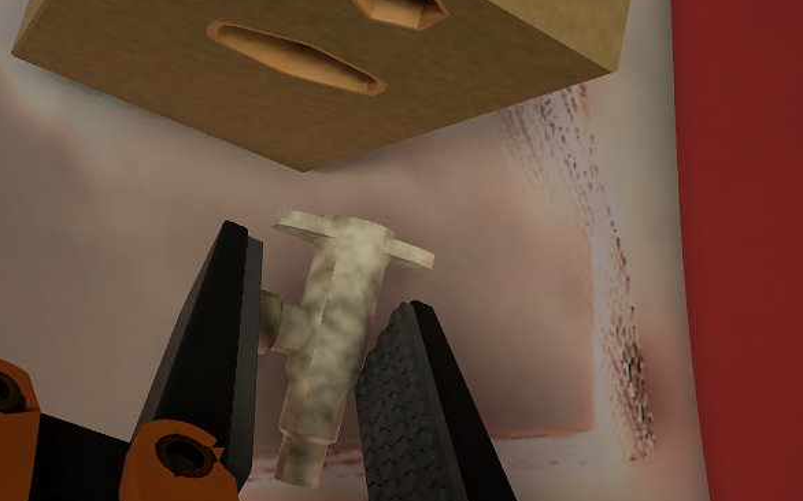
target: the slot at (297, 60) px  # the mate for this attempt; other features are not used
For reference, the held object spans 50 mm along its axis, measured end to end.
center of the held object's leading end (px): (357, 226)
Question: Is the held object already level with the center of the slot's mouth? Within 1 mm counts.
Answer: no
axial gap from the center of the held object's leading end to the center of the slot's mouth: 3.1 cm
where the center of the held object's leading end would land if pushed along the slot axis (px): (392, 83)
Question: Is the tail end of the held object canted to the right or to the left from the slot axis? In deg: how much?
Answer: 0 deg
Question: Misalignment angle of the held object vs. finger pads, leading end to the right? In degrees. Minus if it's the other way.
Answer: -7
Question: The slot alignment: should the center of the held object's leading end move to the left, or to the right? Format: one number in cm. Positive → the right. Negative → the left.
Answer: -1.9
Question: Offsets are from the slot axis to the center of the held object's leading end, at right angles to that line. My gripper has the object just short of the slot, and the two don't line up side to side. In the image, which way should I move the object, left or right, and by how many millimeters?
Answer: Left, 19 mm
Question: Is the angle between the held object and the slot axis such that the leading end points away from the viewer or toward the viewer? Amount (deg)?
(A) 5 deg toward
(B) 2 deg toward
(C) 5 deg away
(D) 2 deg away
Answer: B
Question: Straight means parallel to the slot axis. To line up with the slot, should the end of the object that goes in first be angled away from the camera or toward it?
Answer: away
